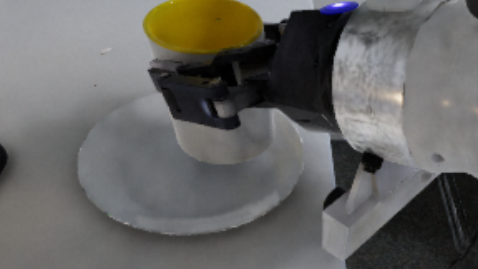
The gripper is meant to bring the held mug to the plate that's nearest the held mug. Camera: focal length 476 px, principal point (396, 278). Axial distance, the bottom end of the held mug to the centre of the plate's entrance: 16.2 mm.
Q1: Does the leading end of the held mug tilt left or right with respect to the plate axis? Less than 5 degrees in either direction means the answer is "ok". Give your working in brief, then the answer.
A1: Leading end at (227, 133)
50 mm back along its center line: (216, 81)
If it were straight, that would be at (218, 82)
The difference has a component of 1.1 px left
At about 1.32 px/mm, that's 1.1 / 1.32 = 0.8 mm
Its top leans asin(0.8 / 50) = 1° that way, so its leading end points right
So: ok
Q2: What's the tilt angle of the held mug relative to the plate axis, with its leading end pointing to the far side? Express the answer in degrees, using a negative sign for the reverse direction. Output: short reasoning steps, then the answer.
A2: Leading end at (227, 133)
50 mm back along its center line: (216, 81)
If it were straight, that would be at (218, 82)
The difference has a component of 1.6 px to the far side
At about 0.78 px/mm, that's 1.6 / 0.78 = 2.1 mm
Its top leans asin(2.1 / 50) = 2° that way, so its leading end points to the near side
So: -2
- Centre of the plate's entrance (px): (196, 152)
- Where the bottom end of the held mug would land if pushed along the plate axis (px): (230, 148)
